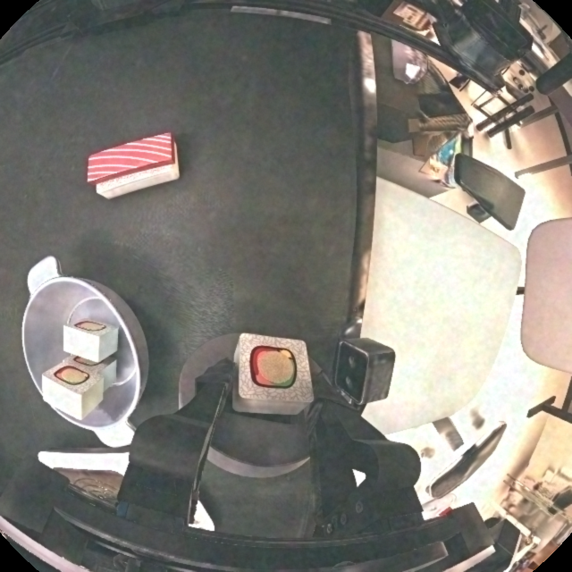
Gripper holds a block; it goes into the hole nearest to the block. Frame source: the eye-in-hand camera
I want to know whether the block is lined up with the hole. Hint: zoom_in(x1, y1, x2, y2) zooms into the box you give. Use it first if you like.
zoom_in(200, 320, 330, 450)
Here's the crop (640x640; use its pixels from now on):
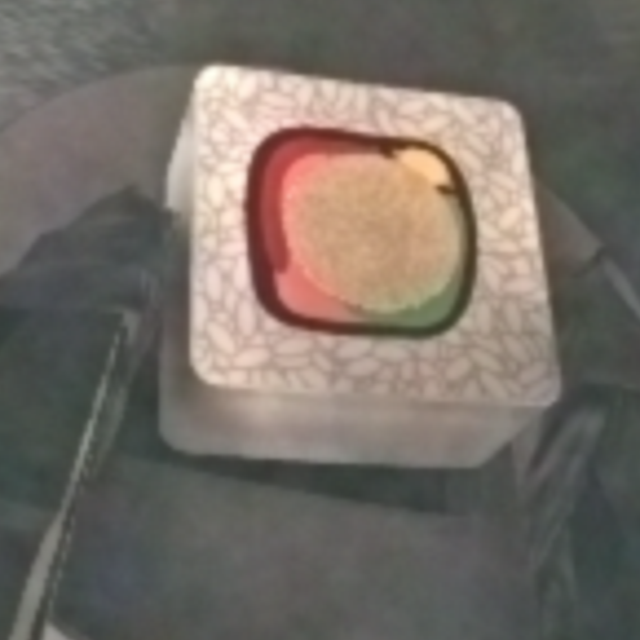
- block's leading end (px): [322, 313]
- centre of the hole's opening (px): [308, 340]
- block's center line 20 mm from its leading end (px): [370, 235]
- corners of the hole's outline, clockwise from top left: [159, 174], [472, 244], [481, 520], [104, 451]
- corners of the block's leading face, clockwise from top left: [167, 158], [463, 191], [491, 469], [155, 451]
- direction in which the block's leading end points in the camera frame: [-0.30, 0.70, 0.65]
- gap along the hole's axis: 0.0056 m
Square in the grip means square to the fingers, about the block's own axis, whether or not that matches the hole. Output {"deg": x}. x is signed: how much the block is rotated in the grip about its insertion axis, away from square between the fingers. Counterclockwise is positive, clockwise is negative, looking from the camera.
{"deg": 8.5}
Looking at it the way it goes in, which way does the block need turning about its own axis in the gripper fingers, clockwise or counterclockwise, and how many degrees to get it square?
8.5° clockwise
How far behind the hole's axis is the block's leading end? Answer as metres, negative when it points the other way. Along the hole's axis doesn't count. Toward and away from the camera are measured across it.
0.0002
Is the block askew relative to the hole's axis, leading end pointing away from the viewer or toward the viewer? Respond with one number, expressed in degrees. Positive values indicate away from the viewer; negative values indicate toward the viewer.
10.7
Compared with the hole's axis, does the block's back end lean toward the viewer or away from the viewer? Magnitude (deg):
toward, 10.7°
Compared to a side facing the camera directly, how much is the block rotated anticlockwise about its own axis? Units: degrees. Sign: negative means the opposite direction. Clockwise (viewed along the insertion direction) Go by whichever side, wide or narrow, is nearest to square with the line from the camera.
29.4
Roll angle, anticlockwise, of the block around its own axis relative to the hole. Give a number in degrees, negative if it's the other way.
7.8
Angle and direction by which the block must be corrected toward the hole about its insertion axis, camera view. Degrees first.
7.8° clockwise
